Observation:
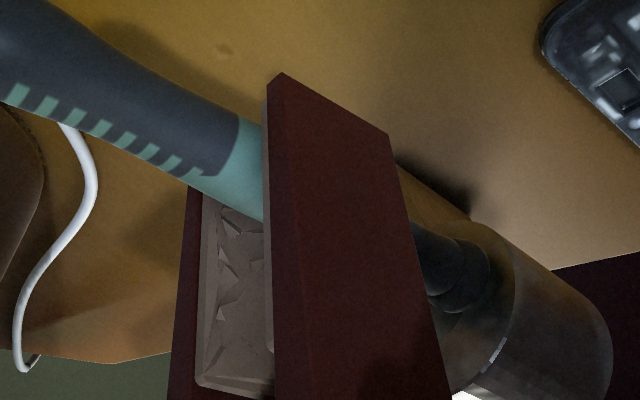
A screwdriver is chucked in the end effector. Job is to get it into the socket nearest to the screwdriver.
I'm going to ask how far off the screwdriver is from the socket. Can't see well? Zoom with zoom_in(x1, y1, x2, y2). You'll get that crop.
zoom_in(350, 150, 600, 400)
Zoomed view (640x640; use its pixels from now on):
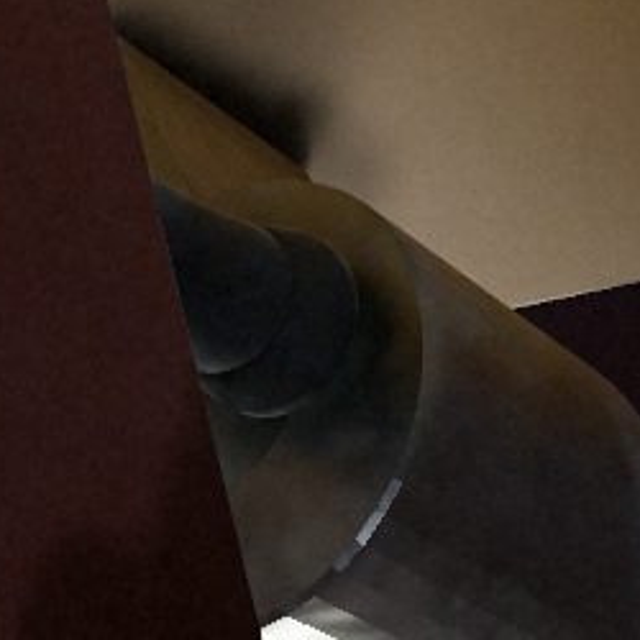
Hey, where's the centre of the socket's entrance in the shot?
(212, 396)
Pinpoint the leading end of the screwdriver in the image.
(293, 333)
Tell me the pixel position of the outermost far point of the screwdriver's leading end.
(236, 302)
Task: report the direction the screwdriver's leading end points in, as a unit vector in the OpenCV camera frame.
[0.74, 0.39, 0.55]
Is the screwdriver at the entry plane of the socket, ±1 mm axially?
yes
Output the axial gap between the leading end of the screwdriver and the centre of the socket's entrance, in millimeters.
0 mm
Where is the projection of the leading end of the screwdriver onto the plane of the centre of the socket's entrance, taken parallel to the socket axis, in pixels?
(293, 333)
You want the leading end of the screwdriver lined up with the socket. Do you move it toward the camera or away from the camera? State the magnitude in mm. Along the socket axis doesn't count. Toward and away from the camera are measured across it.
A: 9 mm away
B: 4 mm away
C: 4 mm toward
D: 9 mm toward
B
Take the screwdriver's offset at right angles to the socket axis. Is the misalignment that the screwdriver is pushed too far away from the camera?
No
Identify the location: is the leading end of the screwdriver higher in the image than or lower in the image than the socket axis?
higher
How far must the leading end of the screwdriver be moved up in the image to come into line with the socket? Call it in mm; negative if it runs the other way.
-8
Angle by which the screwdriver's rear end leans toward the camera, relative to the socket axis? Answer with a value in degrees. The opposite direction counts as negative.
4
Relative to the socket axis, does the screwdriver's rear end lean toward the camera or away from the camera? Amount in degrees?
toward, 4°
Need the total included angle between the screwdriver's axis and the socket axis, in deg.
5°
